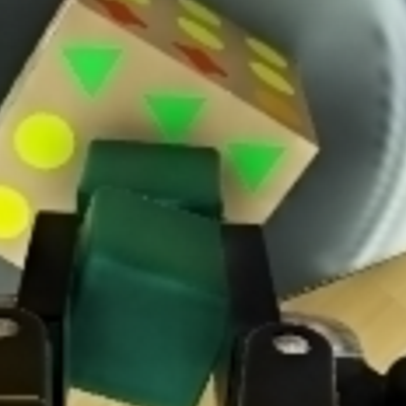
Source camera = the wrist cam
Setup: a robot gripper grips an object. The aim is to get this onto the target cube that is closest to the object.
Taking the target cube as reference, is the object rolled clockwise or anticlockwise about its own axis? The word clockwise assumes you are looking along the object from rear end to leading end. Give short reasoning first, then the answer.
Across its leading end, its midline runs from (75, 241) to (211, 283)
Matched to the target cube, that would run from (72, 258) to (216, 267)
So it's rolled about 16° clockwise
Answer: clockwise

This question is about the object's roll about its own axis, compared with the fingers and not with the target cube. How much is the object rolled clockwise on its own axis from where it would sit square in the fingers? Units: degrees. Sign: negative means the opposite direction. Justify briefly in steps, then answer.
Across its leading end, its midline runs from (75, 241) to (211, 283)
Square in the fingers, that would run from (72, 258) to (216, 267)
So it's rolled about 16° clockwise
Answer: 16

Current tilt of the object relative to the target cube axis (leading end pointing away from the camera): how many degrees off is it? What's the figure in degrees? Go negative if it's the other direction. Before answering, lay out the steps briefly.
If it were straight, the object would be seen about 29° from end-on
It's seen about 30° from end-on
Its rear end leans 30 - 29 = 1° further from the camera, so its leading end points nearer to the camera
Answer: -1

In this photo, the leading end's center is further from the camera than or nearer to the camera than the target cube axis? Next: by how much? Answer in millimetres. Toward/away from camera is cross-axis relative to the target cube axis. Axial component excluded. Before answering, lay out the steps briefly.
Leading end at (144, 262), target cube at (145, 261)
Gap along the axis ≈ 0.5 mm
Pushed straight on, it lands at (144, 261)
Its miss has a component of 0.2 px further from the camera
Scale that way ≈ 4.94 px/mm
Offset = 0.2 / 4.94 = 0.0 mm
Answer: 0.0 mm

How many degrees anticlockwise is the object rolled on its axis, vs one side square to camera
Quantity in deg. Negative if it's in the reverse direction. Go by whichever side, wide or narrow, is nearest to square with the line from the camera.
-18

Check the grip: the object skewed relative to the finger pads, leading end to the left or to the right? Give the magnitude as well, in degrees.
0°

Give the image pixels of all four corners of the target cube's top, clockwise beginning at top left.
(76, 191), (223, 202), (209, 326), (71, 315)

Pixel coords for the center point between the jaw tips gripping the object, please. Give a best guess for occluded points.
(146, 267)

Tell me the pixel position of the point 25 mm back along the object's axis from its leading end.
(142, 342)

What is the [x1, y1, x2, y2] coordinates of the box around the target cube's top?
[71, 191, 223, 326]

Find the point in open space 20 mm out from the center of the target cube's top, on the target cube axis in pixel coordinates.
(139, 321)

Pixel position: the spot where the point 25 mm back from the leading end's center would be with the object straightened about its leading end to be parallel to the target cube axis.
(136, 340)
